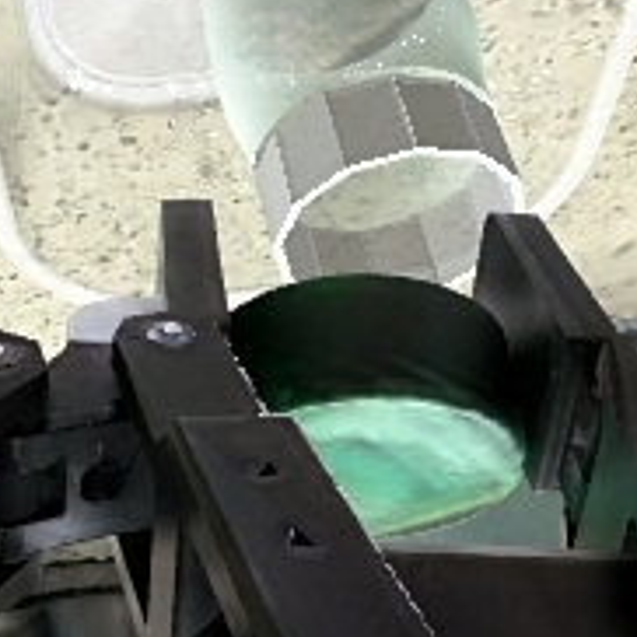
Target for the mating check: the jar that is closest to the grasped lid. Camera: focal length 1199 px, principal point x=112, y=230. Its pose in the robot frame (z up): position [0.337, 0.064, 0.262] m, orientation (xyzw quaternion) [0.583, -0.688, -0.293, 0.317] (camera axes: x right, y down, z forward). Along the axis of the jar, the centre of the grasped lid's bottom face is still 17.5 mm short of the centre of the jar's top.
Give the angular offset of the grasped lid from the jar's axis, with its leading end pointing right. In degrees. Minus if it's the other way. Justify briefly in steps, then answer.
Leading end at x=349, y=360
10 mm back along its center line: x=356, y=426
If it were straight, that would be at x=366, y=425
The difference has a component of 10.4 px left
At about 7.77 px/mm, that's 10.4 / 7.77 = 1.3 mm
Its tail end leans asin(1.3 / 10) = 7° that way, so its leading end points right
=> 7

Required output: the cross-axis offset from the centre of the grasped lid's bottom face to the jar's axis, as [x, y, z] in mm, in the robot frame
[3.2, -10.7, 0.0]

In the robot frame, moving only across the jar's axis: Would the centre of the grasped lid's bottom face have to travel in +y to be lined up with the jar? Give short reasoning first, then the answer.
Move right ≈ 11.2 mm, along [0.20, -0.98, 0.00]
Move away from the camera ≈ -1.0 mm, along [-0.98, -0.20, 0.00]
y: 11.2 × -0.98 + -1.0 × -0.2 = -10.8 mm
=> No

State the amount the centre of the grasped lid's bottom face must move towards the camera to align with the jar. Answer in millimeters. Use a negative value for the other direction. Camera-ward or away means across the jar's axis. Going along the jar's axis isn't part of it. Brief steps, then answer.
Leading end at x=349, y=360, jar at x=398, y=234
Gap along the axis ≈ 17.5 mm
Pushed straight on, it lands at x=323, y=259
Its miss has a component of 4.0 px away from the camera
Scale that way ≈ 4.08 px/mm
Offset = 4.0 / 4.08 = 1.0 mm
=> 1.0

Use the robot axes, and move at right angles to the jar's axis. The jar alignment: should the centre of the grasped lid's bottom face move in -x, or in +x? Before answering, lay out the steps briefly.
Move right ≈ 11.2 mm, along [0.20, -0.98, 0.00]
Move away from the camera ≈ -1.0 mm, along [-0.98, -0.20, 0.00]
x: 11.2 × 0.2 + -1.0 × -0.98 = 3.2 mm
=> +x

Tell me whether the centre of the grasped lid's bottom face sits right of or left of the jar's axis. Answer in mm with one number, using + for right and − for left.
-11.2

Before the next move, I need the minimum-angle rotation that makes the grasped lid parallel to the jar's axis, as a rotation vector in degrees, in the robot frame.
[8, 0, 0]

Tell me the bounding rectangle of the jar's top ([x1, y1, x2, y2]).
[274, 147, 525, 307]

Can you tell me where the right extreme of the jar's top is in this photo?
x=526, y=199

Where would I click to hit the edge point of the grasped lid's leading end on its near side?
x=320, y=273

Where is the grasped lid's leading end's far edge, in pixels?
x=374, y=433

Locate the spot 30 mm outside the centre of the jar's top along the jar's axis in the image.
x=456, y=418

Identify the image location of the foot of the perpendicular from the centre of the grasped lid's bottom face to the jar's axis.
x=430, y=336
